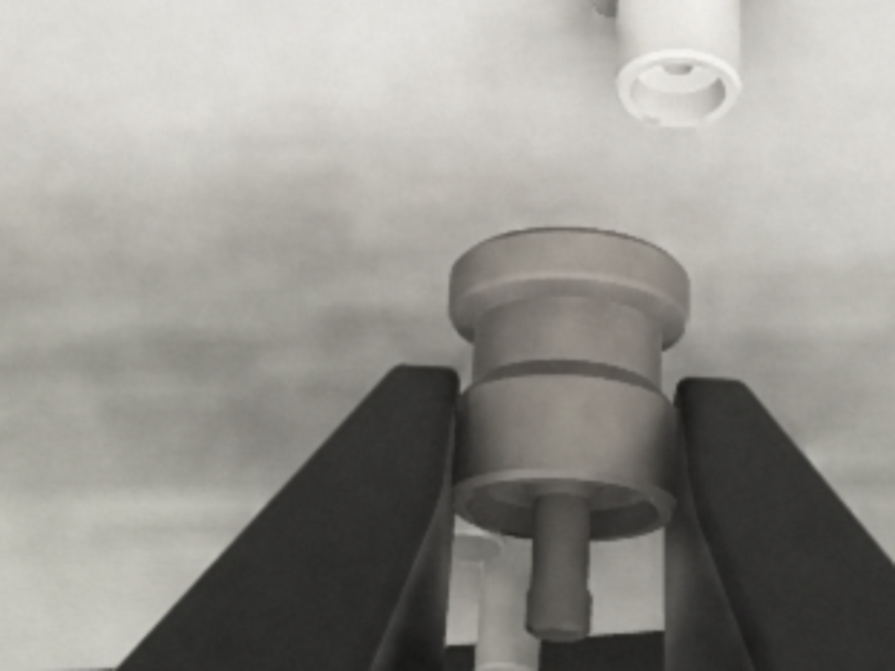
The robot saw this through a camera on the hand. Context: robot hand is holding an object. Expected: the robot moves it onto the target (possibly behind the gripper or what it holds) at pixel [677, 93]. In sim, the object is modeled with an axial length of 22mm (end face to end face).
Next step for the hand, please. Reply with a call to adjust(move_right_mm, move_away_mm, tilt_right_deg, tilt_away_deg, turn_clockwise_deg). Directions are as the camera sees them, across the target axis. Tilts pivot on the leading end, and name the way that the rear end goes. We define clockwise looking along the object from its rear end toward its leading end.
adjust(6.5, 0.2, -1, -7, 0)
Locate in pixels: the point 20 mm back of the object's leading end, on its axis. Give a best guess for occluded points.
(559, 596)
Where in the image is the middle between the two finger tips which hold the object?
(574, 410)
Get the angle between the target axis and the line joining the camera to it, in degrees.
53.2 degrees
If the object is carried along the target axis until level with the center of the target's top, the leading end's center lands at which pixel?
(578, 88)
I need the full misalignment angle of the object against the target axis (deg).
6.8 degrees
